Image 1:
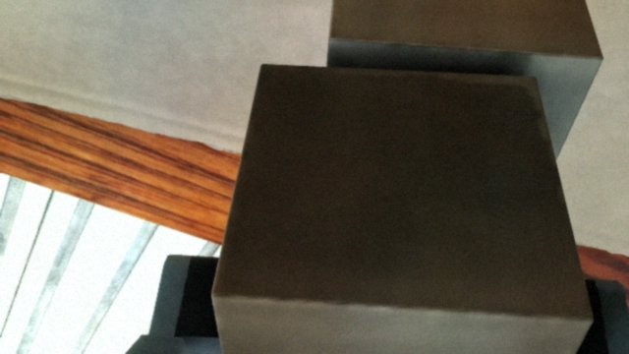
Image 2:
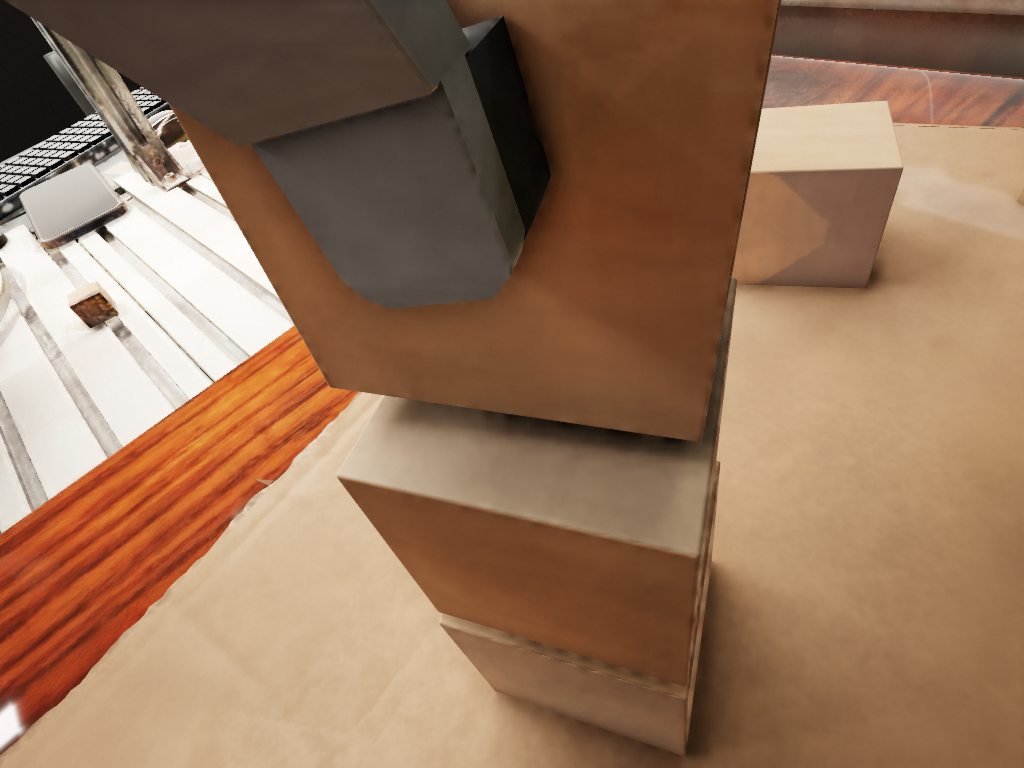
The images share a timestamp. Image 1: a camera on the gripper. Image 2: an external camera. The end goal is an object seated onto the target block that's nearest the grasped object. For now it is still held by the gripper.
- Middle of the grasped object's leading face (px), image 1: (386, 171)
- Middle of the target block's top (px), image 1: (440, 144)
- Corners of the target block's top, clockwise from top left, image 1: (325, 37), (606, 57), (529, 226), (315, 210)
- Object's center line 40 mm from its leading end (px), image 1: (385, 312)
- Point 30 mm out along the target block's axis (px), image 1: (447, 245)
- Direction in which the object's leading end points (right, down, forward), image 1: [0.08, -0.71, 0.70]
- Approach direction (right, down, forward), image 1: [0.07, -0.76, 0.65]
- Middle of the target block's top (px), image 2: (548, 370)
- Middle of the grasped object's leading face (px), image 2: (543, 294)
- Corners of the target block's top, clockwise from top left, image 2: (461, 262), (740, 274), (702, 559), (330, 479)
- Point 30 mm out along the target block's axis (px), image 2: (516, 225)
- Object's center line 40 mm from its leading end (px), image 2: (514, 63)
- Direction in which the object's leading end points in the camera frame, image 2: [0.14, 0.66, 0.74]
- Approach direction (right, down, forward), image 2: [0.20, 0.66, 0.72]
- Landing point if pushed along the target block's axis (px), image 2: (548, 320)
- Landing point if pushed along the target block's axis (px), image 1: (386, 151)
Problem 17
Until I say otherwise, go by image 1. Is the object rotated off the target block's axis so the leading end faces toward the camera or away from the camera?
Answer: Away
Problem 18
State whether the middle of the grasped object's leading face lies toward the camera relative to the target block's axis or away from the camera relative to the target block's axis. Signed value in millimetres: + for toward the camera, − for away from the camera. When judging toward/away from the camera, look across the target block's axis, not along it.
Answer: -1.7
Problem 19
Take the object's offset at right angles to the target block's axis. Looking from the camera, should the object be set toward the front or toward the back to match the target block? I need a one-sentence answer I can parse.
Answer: It should be set toward the front.
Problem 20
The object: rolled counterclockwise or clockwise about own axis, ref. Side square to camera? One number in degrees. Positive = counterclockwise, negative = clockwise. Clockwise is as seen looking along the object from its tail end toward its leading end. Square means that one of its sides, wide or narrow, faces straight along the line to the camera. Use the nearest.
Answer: -4
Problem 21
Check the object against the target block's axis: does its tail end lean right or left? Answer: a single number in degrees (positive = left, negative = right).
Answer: 0
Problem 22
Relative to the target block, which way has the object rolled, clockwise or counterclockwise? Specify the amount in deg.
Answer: Counterclockwise, 2 degrees
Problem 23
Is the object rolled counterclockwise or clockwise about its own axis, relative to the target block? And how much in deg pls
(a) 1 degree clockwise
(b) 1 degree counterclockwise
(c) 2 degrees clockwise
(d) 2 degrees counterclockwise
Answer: d
